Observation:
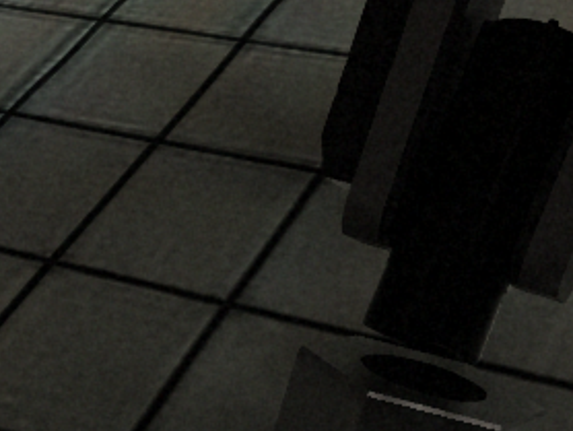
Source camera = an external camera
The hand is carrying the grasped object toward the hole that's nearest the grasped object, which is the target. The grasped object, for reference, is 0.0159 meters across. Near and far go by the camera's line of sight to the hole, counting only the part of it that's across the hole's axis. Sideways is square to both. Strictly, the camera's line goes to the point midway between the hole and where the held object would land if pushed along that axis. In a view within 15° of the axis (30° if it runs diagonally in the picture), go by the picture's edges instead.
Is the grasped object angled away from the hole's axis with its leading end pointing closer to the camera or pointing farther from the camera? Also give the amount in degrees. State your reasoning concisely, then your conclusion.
If it were straight, the grasped object would be seen about 78° from end-on
It's seen about 96° from end-on
Its back end leans 96 - 78 = 18° farther from the camera, so its leading end points closer to the camera
So: Closer, 18°
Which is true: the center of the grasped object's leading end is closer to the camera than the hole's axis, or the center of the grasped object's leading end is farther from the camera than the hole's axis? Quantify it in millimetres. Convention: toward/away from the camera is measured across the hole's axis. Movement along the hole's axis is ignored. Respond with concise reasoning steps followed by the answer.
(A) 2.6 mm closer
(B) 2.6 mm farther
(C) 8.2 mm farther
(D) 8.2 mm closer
Leading end at [418, 342], hole at [423, 377]
Gap along the axis ≈ 3.5 mm
Pushed straight in, it lands at [410, 367]
Its miss has a component of 4.7 px farther from the camera
Scale that way ≈ 1.78 px/mm
Offset = 4.7 / 1.78 = 2.6 mm
So: B
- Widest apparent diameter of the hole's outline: 131 px
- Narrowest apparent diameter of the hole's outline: 30 px
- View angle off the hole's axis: 77°
